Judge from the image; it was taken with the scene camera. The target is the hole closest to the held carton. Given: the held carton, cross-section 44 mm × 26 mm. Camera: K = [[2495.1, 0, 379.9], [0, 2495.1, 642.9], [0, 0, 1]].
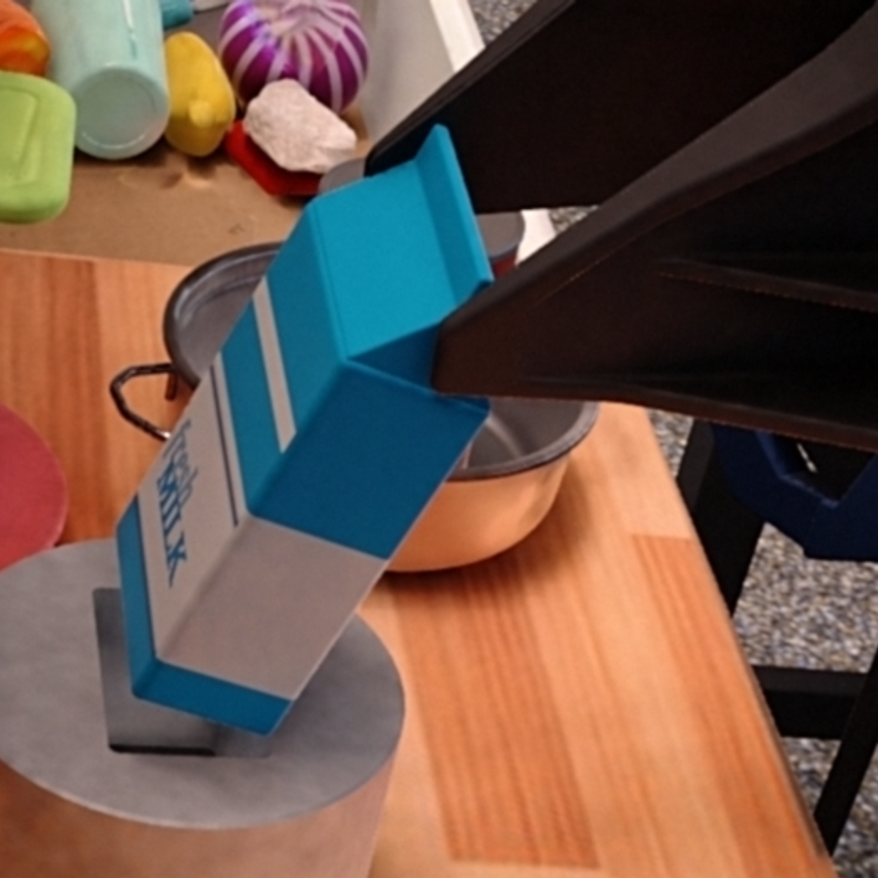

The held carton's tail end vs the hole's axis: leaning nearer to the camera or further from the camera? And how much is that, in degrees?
nearer, 0.3 degrees
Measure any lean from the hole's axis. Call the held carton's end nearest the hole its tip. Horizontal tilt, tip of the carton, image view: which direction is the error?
Left
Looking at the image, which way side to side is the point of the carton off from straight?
Left
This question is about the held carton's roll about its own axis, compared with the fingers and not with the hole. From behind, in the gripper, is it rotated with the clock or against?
with
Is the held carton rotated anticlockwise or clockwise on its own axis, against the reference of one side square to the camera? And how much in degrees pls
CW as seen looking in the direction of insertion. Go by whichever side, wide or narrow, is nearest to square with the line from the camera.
anticlockwise, 25.5 degrees
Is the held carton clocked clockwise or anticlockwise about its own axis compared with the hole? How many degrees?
anticlockwise, 0.8 degrees
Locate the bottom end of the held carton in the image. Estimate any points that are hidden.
(188, 632)
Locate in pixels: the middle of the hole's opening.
(179, 670)
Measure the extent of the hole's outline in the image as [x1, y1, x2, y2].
[91, 586, 273, 759]
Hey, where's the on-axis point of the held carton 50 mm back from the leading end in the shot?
(326, 415)
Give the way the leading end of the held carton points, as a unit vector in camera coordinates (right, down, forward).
[-0.48, 0.69, 0.54]
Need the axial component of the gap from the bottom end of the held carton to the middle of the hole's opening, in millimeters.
8.5 mm
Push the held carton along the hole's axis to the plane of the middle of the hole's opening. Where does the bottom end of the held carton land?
(181, 671)
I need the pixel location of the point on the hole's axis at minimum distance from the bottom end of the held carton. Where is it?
(185, 631)
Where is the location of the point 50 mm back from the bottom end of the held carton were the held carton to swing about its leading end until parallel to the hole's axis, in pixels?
(231, 383)
